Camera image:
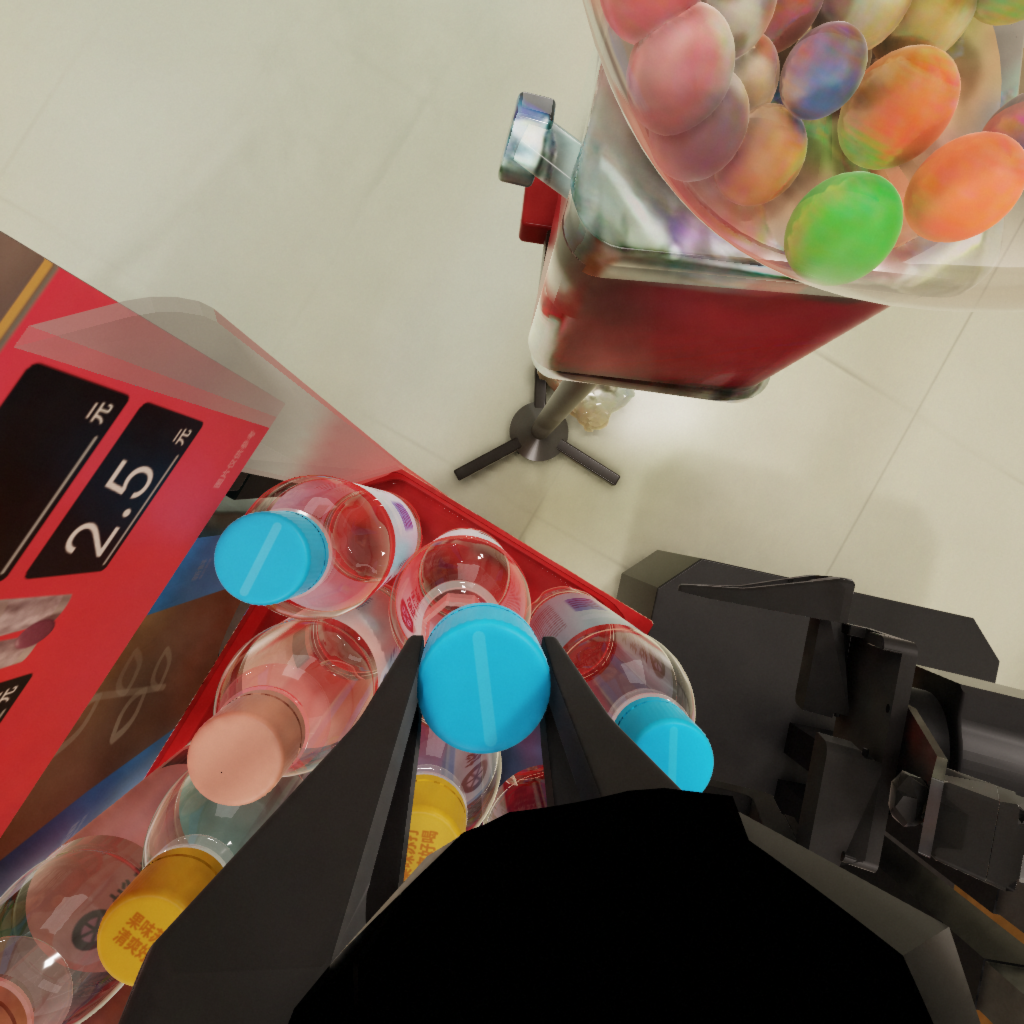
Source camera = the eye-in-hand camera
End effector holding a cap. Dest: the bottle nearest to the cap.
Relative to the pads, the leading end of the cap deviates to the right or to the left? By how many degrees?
0.0 degrees

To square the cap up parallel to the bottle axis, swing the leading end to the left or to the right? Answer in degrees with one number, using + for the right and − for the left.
+0.5

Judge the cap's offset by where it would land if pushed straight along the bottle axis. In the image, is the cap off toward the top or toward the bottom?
Top

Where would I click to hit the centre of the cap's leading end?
[482, 661]

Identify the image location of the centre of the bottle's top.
[456, 637]

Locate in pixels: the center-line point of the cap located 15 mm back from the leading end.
[484, 680]

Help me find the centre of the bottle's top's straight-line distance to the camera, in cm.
17.4 cm

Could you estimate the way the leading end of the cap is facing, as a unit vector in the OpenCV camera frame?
[-0.08, 0.01, 1.00]

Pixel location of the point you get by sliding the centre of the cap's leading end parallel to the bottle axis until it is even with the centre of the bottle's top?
[480, 630]

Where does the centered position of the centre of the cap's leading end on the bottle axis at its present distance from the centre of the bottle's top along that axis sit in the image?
[452, 671]
